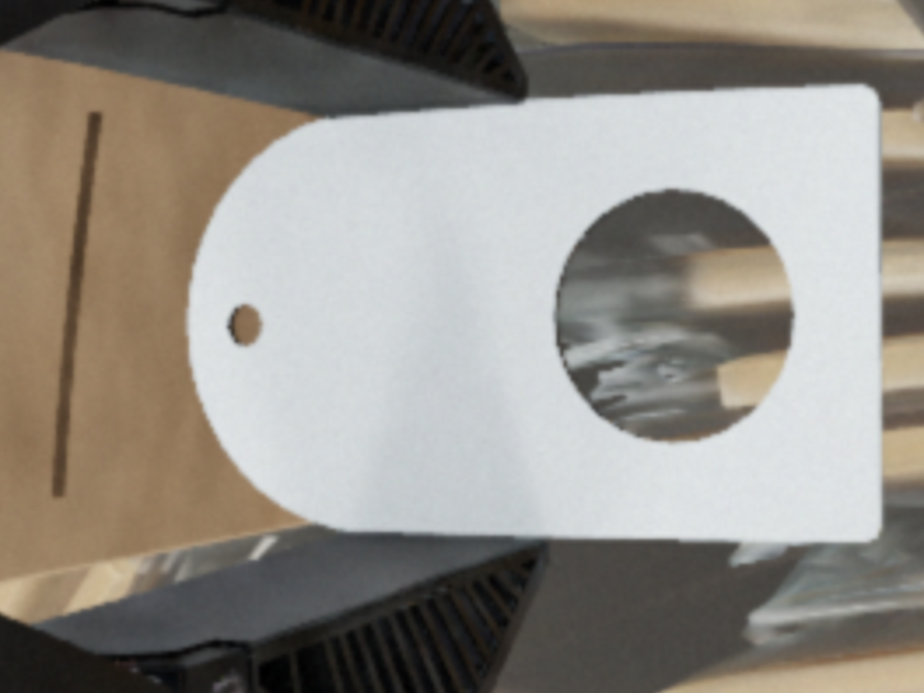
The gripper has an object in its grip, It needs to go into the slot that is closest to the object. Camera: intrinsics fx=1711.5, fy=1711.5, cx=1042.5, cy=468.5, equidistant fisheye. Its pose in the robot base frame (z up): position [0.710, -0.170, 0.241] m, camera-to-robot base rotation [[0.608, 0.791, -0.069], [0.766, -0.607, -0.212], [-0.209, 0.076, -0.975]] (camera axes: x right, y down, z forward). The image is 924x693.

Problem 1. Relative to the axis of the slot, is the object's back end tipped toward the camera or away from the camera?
Away
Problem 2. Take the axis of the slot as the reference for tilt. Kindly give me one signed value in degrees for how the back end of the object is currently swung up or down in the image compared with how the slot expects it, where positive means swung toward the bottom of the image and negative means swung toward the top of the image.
-10°
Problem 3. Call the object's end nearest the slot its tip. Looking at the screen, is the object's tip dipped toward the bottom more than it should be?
Yes
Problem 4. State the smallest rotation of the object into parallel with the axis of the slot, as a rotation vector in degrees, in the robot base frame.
[4, -5, -9]
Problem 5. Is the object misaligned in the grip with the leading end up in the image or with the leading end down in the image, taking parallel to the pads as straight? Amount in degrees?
1° up
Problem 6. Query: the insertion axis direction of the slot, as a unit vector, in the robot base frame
[-0.74, -0.67, 0.00]
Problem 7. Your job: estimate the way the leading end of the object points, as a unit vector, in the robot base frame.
[-0.62, -0.78, 0.11]
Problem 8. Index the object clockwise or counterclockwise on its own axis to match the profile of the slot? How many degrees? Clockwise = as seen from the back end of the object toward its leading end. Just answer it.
0°
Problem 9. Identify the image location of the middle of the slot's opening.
(72, 306)
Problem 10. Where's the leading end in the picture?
(190, 327)
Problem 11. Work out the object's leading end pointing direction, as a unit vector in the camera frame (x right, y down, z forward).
[-0.99, -0.01, 0.10]
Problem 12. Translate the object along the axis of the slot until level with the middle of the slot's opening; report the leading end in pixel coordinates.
(71, 304)
